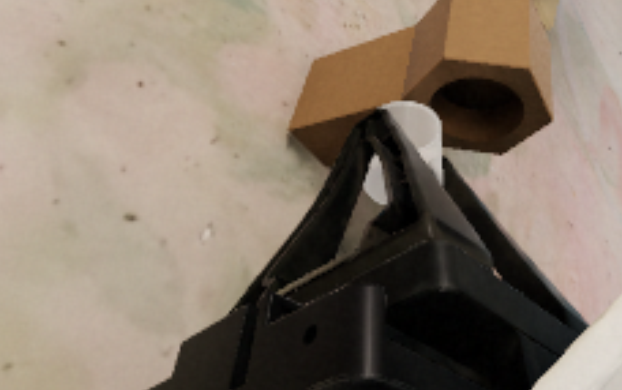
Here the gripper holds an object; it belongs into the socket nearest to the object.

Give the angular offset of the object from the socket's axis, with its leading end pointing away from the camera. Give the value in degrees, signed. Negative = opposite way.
5.7
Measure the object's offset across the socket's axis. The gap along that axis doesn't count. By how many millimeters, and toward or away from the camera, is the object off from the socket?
11 mm away from the camera.
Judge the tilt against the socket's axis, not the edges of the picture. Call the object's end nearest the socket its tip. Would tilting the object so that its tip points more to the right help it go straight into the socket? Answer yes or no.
yes
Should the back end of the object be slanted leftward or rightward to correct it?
It should be slanted leftward.
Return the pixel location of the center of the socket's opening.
(475, 111)
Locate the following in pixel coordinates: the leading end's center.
(404, 128)
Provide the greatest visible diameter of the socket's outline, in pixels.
96
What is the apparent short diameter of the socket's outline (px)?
63
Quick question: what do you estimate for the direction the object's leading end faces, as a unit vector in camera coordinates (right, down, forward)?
[0.02, -0.72, 0.70]
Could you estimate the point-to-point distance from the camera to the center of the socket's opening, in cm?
17.0 cm
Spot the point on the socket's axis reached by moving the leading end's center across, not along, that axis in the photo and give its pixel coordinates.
(475, 116)
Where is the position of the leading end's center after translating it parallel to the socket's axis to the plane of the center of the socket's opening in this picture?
(405, 123)
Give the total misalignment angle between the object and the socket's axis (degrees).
8.9
